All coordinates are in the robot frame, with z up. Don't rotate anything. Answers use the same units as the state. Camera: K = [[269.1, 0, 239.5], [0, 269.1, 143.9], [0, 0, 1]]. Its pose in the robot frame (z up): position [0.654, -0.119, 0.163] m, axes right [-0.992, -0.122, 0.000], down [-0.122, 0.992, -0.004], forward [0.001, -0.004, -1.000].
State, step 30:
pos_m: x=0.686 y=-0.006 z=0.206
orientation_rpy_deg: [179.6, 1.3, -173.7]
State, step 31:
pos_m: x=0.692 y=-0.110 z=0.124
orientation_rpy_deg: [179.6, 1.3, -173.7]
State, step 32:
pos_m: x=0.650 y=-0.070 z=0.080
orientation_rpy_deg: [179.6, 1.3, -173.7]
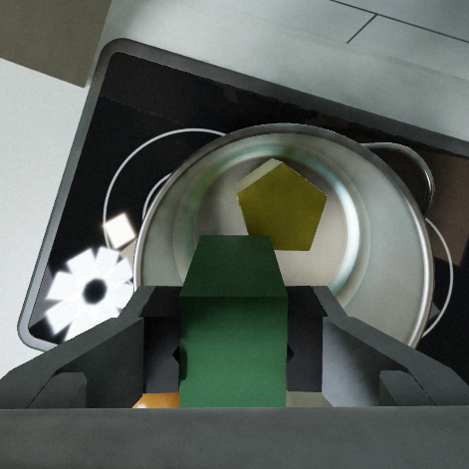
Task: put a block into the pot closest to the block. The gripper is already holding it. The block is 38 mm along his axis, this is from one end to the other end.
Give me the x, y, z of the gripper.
x=0.650 y=-0.070 z=0.080

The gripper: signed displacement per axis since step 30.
x=-0.036 y=-0.064 z=-0.126

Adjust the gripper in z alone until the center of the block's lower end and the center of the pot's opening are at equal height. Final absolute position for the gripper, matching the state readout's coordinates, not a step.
x=0.650 y=-0.070 z=0.076

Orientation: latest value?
[179.6, 1.3, -173.7]

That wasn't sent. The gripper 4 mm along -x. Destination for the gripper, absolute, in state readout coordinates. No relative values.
x=0.646 y=-0.070 z=0.080
